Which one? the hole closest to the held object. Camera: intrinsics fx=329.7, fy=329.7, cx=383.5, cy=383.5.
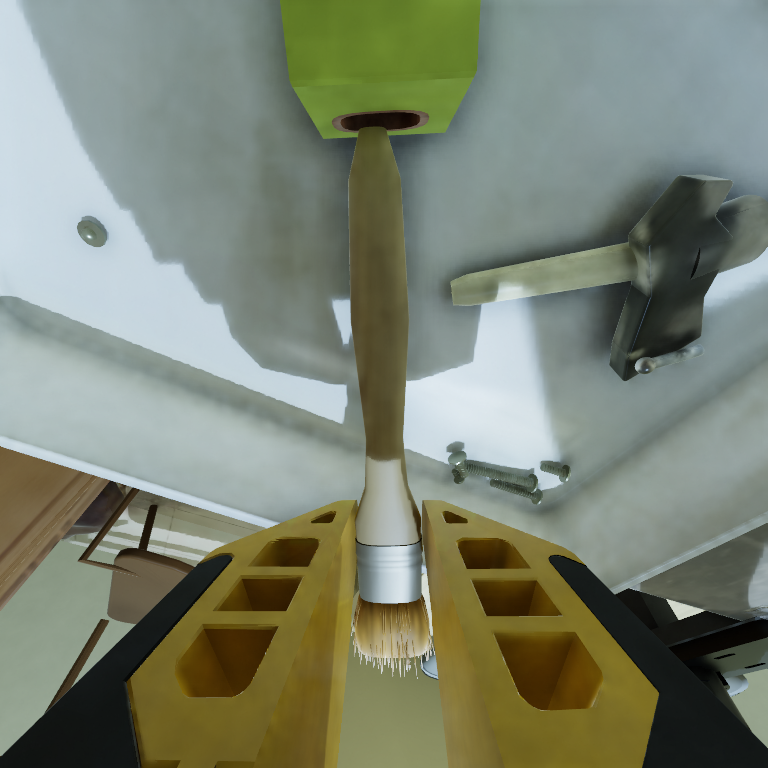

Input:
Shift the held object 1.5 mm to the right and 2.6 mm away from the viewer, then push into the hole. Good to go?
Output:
No. Swing the held object's tail end 4° away from the viewer, pivoting on its leading end. Then make that move, and slide it straight in.

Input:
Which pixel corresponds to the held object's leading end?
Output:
[372, 131]

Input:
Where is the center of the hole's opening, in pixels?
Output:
[380, 122]

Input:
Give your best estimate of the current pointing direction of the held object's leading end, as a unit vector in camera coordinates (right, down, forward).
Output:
[-0.04, -0.95, -0.32]

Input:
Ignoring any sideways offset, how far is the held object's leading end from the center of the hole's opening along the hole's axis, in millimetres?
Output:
2.0 mm

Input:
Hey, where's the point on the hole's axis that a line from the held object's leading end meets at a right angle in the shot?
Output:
[380, 135]

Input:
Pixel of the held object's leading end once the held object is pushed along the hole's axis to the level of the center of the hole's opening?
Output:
[372, 117]

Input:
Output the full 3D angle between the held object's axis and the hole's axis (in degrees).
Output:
4°
